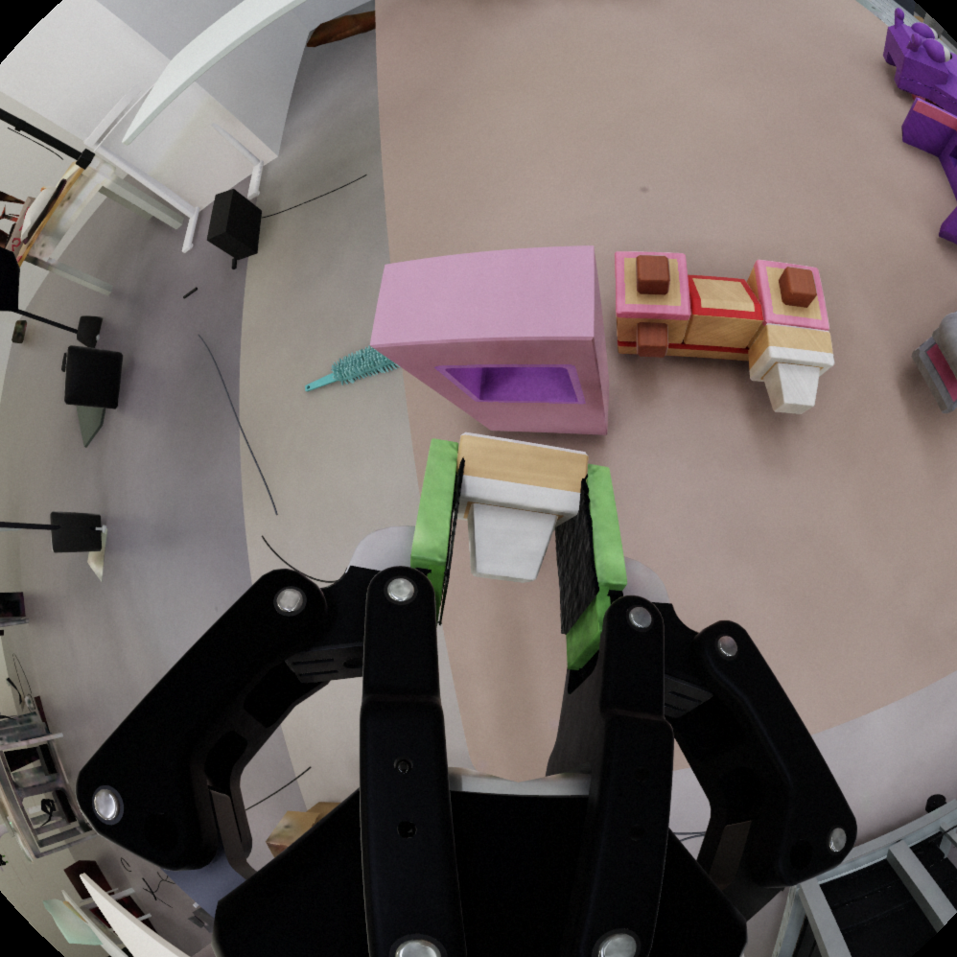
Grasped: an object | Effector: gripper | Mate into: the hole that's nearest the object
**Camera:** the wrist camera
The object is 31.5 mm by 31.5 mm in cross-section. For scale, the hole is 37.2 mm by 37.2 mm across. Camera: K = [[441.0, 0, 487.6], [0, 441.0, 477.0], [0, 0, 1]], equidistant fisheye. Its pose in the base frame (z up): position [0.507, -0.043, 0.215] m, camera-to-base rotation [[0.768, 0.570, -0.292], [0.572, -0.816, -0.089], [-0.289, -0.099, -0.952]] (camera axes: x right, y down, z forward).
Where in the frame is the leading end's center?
(516, 460)
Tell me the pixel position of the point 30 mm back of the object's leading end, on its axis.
(502, 571)
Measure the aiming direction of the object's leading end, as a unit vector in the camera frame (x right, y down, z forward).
[0.13, -0.95, 0.27]
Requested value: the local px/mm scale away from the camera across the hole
0.9
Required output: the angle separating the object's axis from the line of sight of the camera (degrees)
72°
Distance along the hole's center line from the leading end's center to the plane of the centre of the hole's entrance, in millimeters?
27.2 mm
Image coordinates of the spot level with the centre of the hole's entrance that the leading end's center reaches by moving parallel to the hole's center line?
(523, 365)
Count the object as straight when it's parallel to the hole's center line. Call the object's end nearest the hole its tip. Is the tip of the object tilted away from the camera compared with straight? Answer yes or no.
yes
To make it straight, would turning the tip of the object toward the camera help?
Yes
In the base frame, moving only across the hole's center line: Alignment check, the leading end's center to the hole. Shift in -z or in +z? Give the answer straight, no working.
-z
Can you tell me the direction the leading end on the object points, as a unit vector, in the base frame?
[-0.52, 0.83, -0.20]
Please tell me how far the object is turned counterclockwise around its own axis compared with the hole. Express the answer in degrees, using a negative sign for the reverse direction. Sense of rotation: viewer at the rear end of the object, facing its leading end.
-21
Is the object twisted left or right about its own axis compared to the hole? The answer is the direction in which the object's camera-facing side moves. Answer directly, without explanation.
Right
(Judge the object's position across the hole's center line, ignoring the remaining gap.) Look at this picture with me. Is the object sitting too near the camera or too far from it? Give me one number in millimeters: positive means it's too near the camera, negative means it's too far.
+21.5 mm
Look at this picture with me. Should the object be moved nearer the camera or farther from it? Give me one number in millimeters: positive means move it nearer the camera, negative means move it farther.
-21.5 mm
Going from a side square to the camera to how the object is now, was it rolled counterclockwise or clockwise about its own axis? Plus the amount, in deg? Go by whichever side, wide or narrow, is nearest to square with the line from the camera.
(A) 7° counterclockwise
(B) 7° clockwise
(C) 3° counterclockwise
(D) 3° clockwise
B
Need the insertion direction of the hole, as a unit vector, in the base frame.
[-0.52, 0.85, 0.00]
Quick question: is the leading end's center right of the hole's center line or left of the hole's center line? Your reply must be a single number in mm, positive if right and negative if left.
1.6
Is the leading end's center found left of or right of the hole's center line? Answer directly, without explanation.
Right
